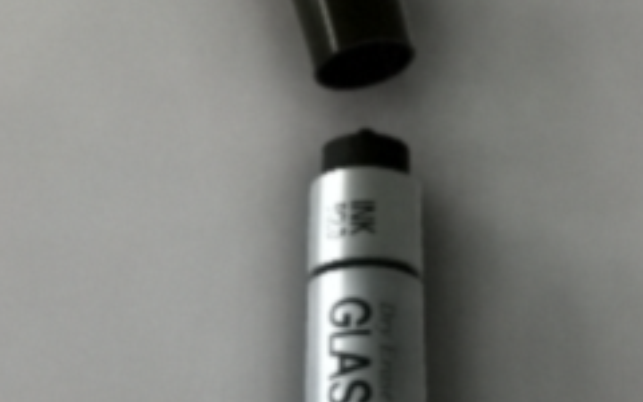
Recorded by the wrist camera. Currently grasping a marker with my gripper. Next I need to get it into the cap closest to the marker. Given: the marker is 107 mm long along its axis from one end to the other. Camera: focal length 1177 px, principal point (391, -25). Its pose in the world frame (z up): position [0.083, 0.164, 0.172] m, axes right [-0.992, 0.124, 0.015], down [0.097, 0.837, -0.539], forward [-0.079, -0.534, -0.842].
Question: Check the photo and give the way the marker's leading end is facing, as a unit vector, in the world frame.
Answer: [-0.11, -0.99, 0.00]
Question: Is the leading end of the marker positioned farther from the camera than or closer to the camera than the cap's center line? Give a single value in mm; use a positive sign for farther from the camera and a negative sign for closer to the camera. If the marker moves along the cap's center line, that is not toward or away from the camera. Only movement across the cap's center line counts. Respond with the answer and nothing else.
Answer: 2.4
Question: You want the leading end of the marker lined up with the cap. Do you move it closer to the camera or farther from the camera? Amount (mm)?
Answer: 2.4 mm closer
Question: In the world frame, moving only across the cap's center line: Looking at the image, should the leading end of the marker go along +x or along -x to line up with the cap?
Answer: -x
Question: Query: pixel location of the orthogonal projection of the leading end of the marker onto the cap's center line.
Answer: (379, 118)
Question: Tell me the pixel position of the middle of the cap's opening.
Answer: (365, 65)
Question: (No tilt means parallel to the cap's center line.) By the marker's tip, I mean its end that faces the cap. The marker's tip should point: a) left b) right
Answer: a
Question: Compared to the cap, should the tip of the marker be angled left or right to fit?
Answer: Left.
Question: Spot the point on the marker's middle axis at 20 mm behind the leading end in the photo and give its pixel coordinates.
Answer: (365, 256)
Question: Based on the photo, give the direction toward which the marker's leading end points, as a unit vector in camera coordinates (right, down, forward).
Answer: [-0.01, -0.84, 0.54]
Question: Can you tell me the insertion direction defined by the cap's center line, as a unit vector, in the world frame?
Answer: [0.13, -0.99, 0.03]
